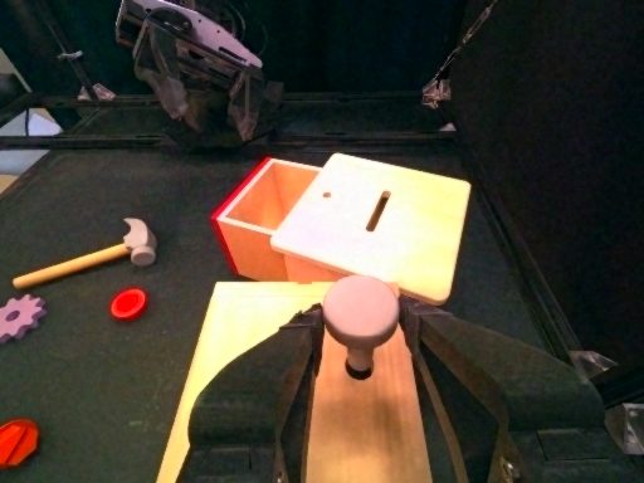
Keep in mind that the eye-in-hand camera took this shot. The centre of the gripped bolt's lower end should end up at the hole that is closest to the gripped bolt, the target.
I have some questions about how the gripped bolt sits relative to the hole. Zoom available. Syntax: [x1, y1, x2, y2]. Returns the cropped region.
[290, 300, 420, 430]
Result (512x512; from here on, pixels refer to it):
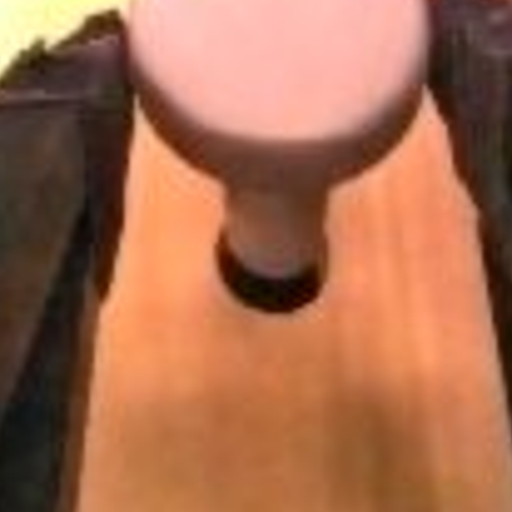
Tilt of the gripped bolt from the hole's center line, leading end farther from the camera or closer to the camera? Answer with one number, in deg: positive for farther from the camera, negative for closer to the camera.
-2.5
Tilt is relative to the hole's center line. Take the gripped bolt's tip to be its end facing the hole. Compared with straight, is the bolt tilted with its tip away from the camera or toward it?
It's tilted with its tip toward the camera.
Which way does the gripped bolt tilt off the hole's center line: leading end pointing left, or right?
Right
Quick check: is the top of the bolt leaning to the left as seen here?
Yes.
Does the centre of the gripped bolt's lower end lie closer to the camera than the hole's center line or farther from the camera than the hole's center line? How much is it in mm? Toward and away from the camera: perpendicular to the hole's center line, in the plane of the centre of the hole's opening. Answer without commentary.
Farther, 2.3 mm
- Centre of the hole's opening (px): [272, 254]
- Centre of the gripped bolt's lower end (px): [274, 231]
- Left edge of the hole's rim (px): [216, 240]
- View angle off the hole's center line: 20.7°
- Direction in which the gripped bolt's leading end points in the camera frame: [0.08, 0.71, 0.70]
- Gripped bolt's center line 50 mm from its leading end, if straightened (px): [303, 59]
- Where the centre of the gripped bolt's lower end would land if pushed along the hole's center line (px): [273, 238]
